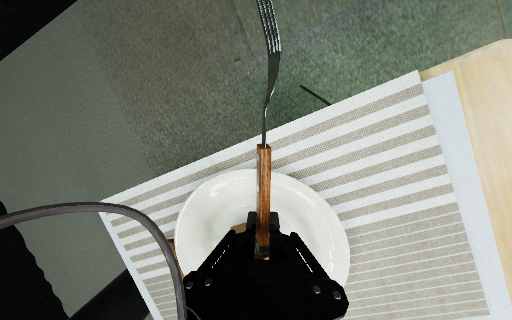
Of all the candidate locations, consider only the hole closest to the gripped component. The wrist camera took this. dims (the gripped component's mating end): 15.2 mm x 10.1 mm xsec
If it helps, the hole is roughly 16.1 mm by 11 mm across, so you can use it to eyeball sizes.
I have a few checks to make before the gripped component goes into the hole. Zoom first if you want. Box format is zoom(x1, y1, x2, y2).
zoom(210, 170, 310, 270)
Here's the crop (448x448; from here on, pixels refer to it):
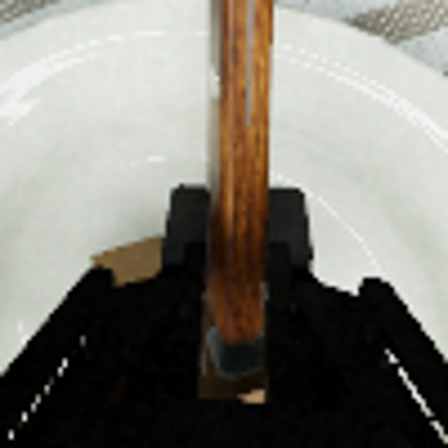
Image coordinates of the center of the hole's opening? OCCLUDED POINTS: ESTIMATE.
(239,345)
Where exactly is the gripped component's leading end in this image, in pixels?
(235,320)
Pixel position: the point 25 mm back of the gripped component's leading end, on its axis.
(236,235)
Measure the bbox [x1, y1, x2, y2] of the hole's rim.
[210, 319, 270, 374]
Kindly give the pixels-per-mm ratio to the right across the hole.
4.6
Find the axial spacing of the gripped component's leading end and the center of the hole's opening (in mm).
4
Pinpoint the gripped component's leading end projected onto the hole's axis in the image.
(235,328)
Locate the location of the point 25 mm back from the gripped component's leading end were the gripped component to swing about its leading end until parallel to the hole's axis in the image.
(211,216)
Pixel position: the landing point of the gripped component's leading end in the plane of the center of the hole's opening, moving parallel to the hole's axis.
(239,337)
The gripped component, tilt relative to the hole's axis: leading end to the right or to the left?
left
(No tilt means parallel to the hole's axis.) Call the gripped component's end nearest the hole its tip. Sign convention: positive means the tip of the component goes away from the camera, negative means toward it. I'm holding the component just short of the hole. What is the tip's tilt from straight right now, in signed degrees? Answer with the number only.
18
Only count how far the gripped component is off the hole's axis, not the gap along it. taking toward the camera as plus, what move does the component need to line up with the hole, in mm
+3 mm
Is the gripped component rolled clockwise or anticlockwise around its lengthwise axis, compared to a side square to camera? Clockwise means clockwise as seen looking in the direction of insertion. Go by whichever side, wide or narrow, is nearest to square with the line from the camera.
anticlockwise
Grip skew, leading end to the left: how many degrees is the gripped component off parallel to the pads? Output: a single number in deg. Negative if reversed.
0
